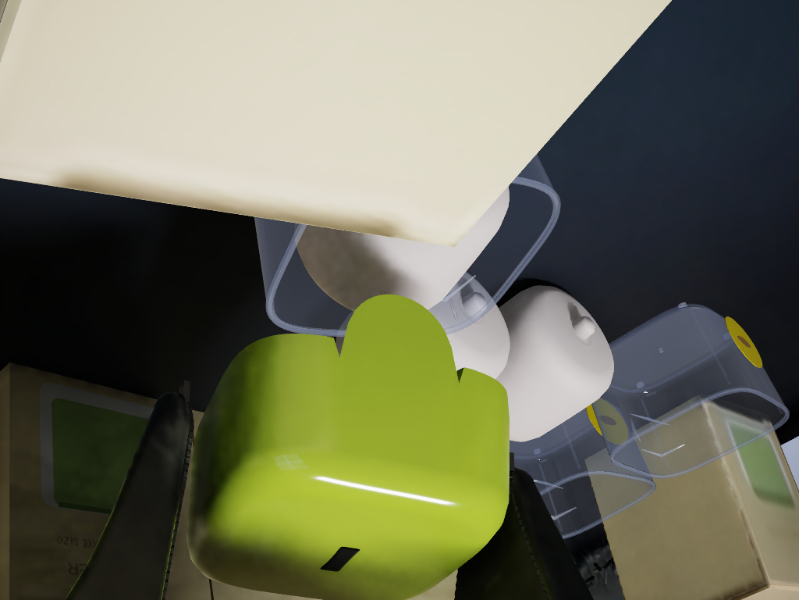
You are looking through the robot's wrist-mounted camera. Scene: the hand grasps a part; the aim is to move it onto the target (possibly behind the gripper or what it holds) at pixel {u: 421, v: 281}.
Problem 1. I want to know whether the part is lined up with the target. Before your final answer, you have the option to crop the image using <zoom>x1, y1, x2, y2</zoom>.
<zoom>80, 140, 540, 600</zoom>
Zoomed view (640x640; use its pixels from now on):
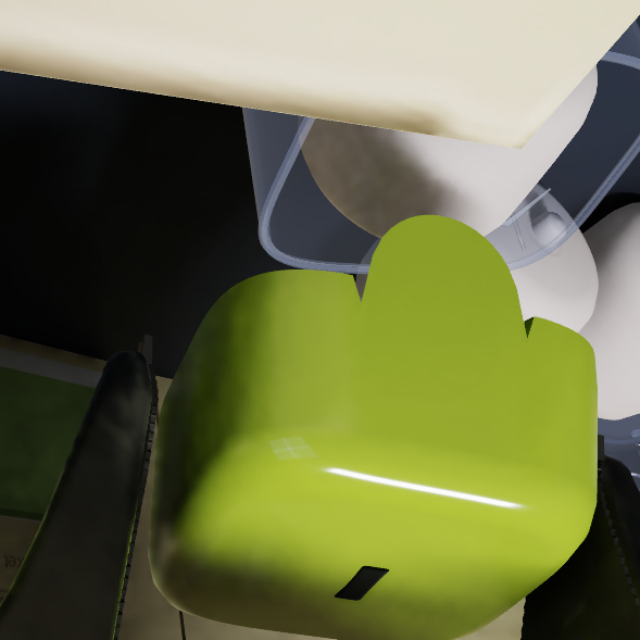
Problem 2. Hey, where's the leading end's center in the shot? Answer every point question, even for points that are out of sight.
(371,325)
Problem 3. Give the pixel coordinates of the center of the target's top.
(474,197)
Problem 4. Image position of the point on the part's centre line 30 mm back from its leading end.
(361,576)
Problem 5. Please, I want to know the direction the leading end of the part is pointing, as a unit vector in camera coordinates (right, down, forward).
[0.00, -0.81, 0.59]
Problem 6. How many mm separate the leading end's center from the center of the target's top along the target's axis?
16.0 mm
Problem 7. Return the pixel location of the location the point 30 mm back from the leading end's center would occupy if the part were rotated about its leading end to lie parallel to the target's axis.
(428,573)
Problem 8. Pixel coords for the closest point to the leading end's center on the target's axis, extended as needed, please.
(507,304)
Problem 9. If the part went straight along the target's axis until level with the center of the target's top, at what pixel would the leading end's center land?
(345,214)
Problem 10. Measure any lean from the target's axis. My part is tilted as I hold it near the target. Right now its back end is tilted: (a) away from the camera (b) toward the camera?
b
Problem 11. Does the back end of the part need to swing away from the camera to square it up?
Yes
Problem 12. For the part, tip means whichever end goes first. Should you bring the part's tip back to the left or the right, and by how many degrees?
The left, 12.8°
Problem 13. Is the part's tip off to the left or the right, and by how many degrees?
The right, 12.8°
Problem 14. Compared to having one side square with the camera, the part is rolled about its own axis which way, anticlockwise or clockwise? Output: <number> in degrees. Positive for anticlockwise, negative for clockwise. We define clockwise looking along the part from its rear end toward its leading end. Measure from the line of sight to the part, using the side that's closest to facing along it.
-18.5
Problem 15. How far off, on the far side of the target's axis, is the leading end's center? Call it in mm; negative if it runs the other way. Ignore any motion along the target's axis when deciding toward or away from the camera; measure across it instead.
-3.5
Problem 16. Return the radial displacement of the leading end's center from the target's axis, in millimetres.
16.4 mm
